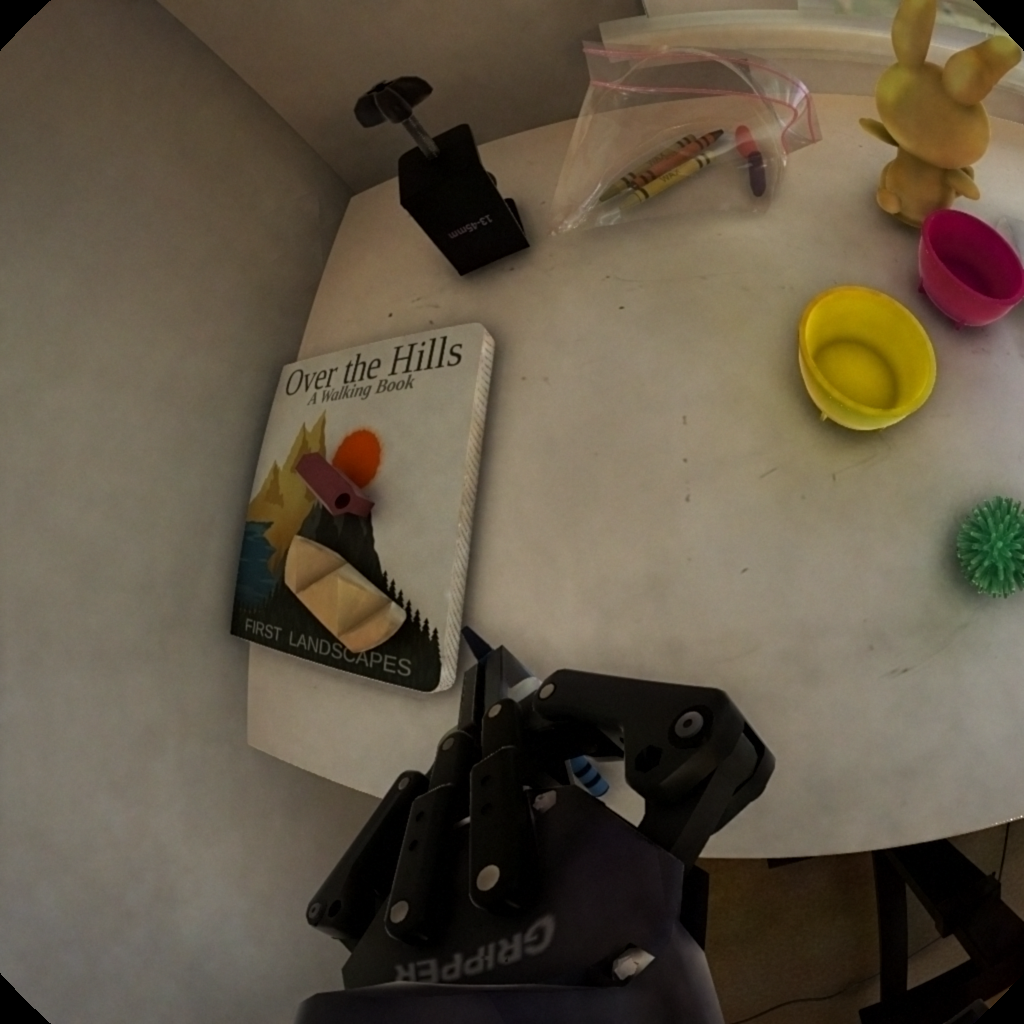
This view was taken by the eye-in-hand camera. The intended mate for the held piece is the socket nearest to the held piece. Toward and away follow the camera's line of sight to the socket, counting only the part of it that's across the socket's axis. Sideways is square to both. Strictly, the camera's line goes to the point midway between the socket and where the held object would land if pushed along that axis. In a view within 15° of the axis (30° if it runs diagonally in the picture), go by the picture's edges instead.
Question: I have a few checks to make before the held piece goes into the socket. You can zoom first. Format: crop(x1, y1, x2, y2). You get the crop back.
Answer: crop(290, 430, 540, 680)
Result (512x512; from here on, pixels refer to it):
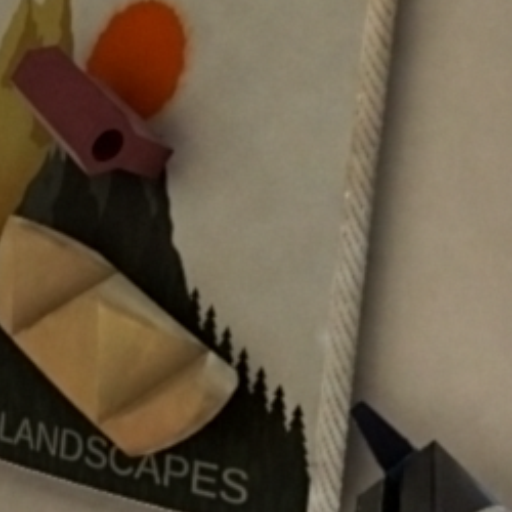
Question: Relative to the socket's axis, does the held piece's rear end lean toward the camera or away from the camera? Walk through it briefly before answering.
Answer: If it were straight, the held piece would be seen about 68° from end-on
It's seen about 90° from end-on
Its rear end leans 90 - 68 = 22° away from the camera, so its leading end points toward the camera
Answer: Away
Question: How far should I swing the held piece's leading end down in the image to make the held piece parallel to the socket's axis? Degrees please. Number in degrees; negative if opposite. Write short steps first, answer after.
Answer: Leading end at (354, 404)
10 mm back along its center line: (389, 447)
If it were straight, that would be at (393, 439)
The difference has a component of 8.4 px down in the image
At about 5.54 px/mm, that's 8.4 / 5.54 = 1.5 mm
Its rear end leans asin(1.5 / 10) = 9° that way, so its leading end points up in the image
Answer: +9
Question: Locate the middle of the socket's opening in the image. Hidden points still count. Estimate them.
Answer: (107, 145)
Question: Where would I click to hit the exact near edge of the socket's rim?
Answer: (98, 136)
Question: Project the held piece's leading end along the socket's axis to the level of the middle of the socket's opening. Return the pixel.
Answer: (101, 151)
